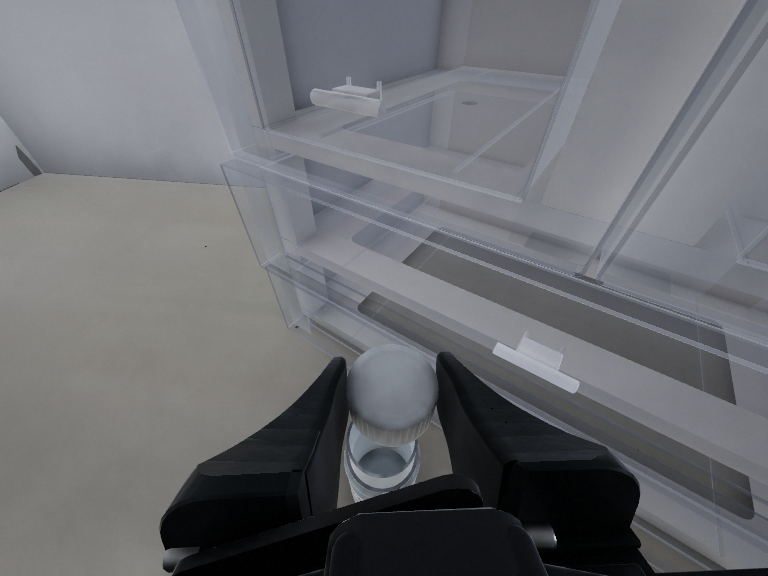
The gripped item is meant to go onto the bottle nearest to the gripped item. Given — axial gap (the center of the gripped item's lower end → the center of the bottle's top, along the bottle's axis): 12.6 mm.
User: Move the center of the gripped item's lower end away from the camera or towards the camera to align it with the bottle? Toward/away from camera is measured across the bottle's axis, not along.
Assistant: Towards
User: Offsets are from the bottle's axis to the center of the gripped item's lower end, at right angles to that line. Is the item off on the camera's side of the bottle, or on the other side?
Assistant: the other side
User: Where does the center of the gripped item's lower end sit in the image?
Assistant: (391, 402)
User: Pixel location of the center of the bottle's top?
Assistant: (382, 437)
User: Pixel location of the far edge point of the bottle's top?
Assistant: (383, 402)
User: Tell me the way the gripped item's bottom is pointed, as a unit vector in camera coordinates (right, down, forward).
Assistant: [0.00, 0.71, 0.70]
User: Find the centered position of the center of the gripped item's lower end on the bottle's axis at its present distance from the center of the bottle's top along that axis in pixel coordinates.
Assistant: (382, 425)
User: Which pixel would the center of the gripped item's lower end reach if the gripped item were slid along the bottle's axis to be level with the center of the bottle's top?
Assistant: (390, 415)
